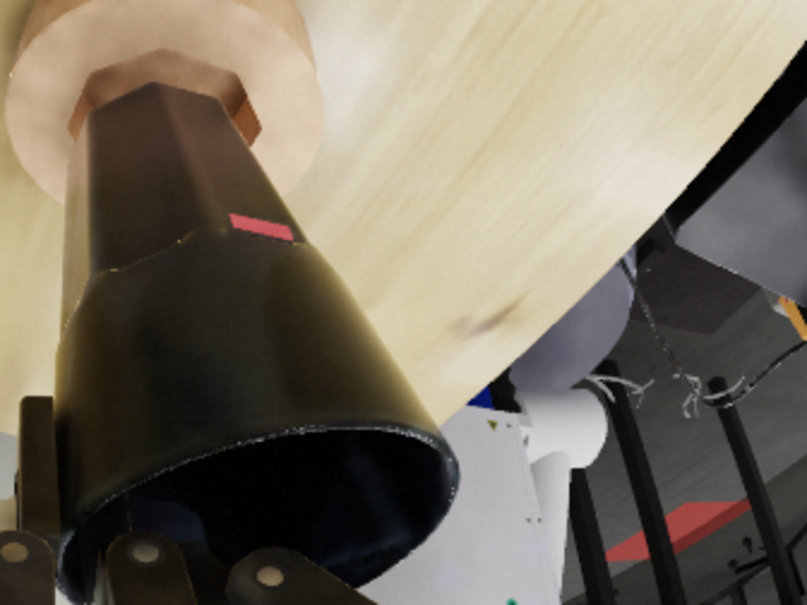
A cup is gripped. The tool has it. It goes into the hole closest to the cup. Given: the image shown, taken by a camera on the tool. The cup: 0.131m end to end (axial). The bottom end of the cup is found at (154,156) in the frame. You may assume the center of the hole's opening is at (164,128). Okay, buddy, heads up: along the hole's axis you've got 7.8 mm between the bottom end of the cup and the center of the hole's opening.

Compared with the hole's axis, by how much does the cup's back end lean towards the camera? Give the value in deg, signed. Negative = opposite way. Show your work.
If it were straight, the cup would be seen about 43° from end-on
It's seen about 35° from end-on
Its back end leans 43 - 35 = 8° nearer to the camera, so its leading end points further from the camera
Answer: 8

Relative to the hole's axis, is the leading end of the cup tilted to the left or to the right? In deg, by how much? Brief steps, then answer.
Leading end at (154,156)
50 mm back along its center line: (185,266)
If it were straight, that would be at (149,287)
The difference has a component of 35.2 px to the right
At about 3.93 px/mm, that's 35.2 / 3.93 = 9.0 mm
Its back end leans asin(9.0 / 50) = 10° that way, so its leading end points to the left
Answer: left, 10°

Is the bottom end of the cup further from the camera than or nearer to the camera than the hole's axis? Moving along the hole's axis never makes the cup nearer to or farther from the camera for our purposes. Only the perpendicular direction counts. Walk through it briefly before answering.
Leading end at (154,156), hole at (164,128)
Gap along the axis ≈ 7.8 mm
Pushed straight in, it lands at (155,139)
Its miss has a component of 11.4 px further from the camera
Scale that way ≈ 2.45 px/mm
Offset = 11.4 / 2.45 = 4.7 mm
Answer: further

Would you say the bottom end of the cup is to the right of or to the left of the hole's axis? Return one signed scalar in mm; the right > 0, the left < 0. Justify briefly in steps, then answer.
Leading end at (154,156), hole at (164,128)
Gap along the axis ≈ 7.8 mm
Pushed straight in, it lands at (155,139)
Its miss has a component of 8.1 px to the left
Scale that way ≈ 3.26 px/mm
Offset = 8.1 / 3.26 = 2.5 mm
Answer: -2.5

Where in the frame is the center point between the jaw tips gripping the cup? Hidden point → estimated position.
(64,435)

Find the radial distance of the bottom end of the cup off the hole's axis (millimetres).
5.3 mm
